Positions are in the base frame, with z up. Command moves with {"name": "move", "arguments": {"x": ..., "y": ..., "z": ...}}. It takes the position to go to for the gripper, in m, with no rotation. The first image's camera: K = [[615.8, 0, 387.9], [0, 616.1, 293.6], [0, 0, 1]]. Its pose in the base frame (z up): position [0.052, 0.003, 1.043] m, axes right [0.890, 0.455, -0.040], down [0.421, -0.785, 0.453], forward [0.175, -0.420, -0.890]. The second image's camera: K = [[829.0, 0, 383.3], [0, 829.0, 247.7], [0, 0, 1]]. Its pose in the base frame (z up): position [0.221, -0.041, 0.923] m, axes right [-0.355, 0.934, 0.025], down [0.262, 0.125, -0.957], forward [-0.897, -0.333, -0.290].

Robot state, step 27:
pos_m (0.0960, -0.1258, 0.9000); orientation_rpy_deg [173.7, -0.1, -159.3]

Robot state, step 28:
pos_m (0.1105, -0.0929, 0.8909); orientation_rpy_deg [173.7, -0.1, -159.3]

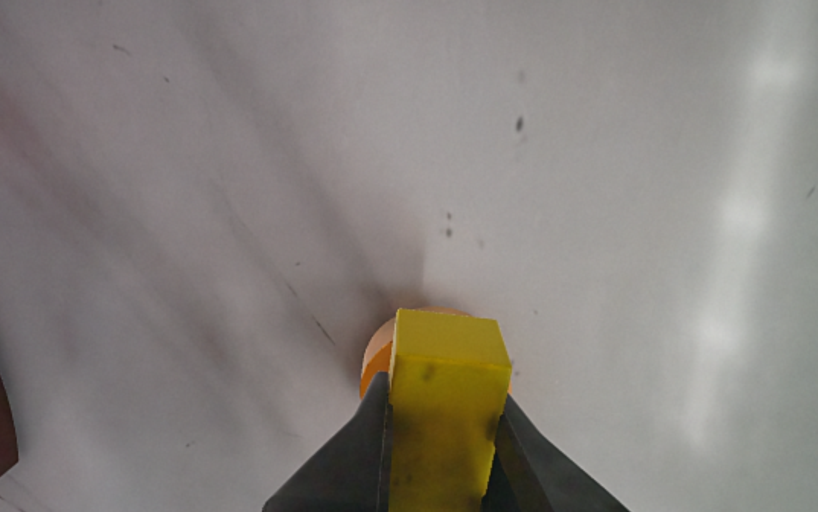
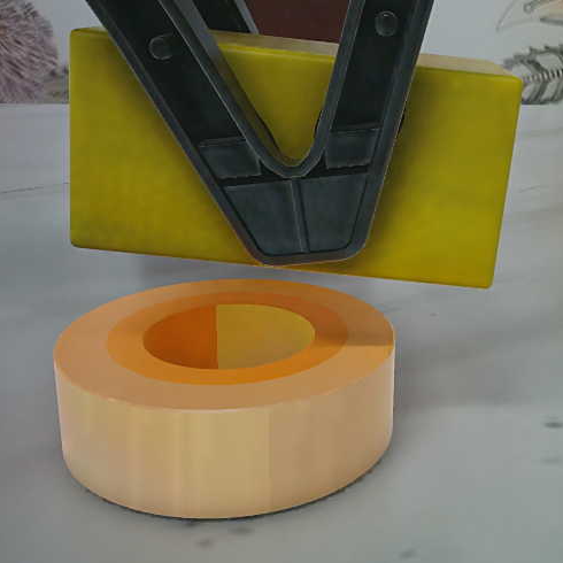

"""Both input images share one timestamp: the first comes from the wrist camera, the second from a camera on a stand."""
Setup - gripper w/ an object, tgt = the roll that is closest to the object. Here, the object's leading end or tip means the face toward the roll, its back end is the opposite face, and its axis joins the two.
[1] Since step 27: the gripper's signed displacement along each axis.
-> (0.0145, 0.0329, -0.0091)
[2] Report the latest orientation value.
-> [173.7, -0.1, -159.3]
